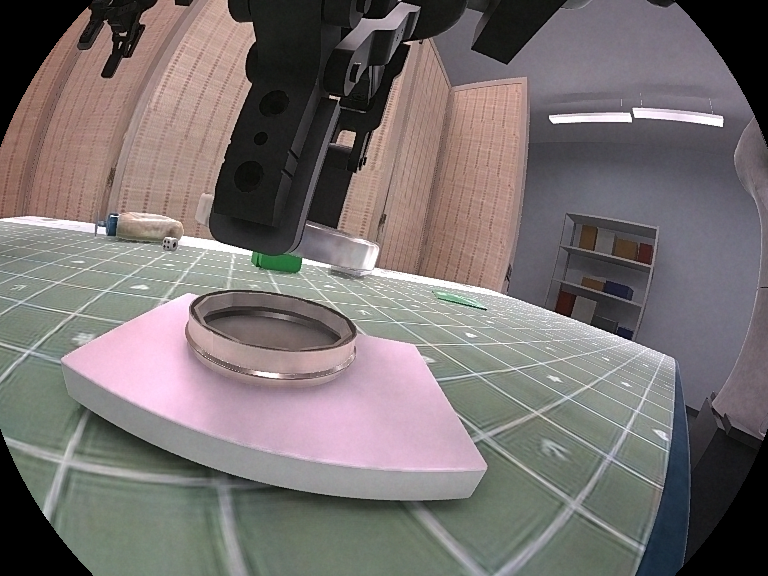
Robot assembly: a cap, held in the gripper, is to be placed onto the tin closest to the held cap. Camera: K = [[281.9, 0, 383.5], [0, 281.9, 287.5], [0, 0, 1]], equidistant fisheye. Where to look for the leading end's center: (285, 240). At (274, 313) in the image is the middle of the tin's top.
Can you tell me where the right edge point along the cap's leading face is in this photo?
(370, 265)
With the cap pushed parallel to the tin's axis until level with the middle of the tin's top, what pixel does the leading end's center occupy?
(273, 312)
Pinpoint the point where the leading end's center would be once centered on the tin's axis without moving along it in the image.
(286, 241)
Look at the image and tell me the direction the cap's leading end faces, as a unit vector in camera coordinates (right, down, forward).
[-0.32, 0.94, 0.14]
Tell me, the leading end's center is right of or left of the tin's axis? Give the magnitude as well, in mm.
0.4 mm left
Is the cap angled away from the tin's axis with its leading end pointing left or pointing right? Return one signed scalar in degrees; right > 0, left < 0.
-5
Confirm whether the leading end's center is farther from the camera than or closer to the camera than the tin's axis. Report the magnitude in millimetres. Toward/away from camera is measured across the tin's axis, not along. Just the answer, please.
0.5 mm farther
